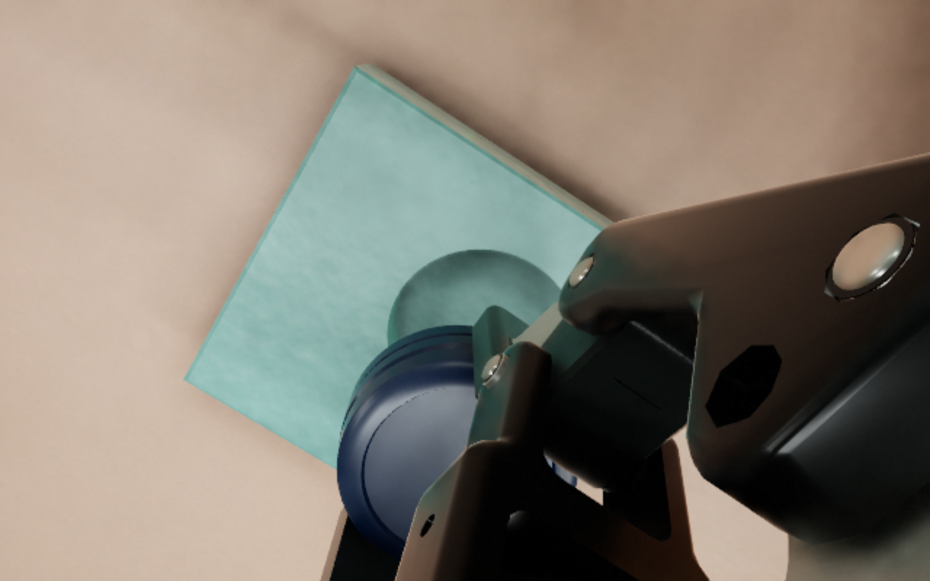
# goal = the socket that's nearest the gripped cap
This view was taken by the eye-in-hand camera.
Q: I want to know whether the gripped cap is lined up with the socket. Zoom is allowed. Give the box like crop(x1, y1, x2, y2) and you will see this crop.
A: crop(250, 81, 750, 581)
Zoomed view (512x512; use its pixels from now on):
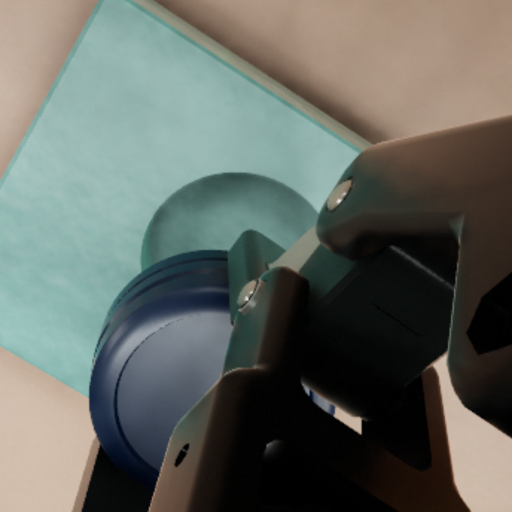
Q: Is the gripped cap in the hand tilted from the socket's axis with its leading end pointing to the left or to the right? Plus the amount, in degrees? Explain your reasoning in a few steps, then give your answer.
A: Leading end at [210, 353]
10 mm back along its center line: [212, 377]
If it were straight, that would be at [204, 379]
The difference has a component of 6.8 px to the right
At about 5.23 px/mm, that's 6.8 / 5.23 = 1.3 mm
Its back end leans asin(1.3 / 10) = 7° that way, so its leading end points to the left
So: 7° left
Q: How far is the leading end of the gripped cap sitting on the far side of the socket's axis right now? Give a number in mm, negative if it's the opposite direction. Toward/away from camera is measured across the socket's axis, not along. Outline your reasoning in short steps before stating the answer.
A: Leading end at [210, 353], socket at [237, 266]
Gap along the axis ≈ 30.1 mm
Pushed straight in, it lands at [223, 291]
Its miss has a component of 26.8 px further from the camera
Scale that way ≈ 3.8 px/mm
Offset = 26.8 / 3.8 = 7.1 mm
So: 7.1
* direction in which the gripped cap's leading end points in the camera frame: [-0.05, -0.29, 0.96]
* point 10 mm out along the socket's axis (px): [234, 283]
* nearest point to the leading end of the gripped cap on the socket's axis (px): [226, 324]
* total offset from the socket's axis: 7.4 mm
